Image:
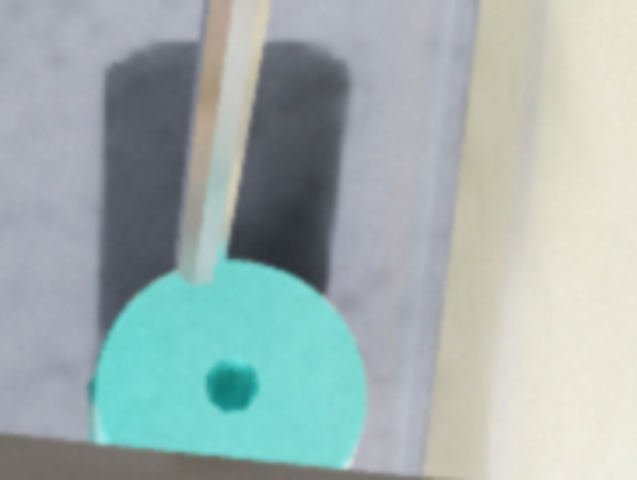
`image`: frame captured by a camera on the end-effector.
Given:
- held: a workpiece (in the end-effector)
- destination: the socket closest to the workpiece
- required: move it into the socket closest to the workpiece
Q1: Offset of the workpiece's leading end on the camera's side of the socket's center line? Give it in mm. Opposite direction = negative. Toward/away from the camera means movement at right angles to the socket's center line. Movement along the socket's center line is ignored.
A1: -2
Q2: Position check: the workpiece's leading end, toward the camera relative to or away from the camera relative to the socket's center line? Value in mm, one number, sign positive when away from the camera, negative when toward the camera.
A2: +2
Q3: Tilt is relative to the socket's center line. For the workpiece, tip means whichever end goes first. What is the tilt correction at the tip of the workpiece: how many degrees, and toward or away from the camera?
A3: 4° toward the camera
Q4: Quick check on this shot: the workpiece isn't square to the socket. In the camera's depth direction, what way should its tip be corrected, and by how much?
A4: Toward the camera, 4°
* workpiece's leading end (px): (198, 266)
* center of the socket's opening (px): (231, 384)
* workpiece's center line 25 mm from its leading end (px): (213, 169)
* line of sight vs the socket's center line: 22°
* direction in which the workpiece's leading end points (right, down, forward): [-0.09, 0.51, 0.85]
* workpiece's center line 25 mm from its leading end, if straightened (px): (212, 152)
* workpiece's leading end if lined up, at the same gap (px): (248, 287)
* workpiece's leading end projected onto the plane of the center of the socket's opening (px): (186, 364)
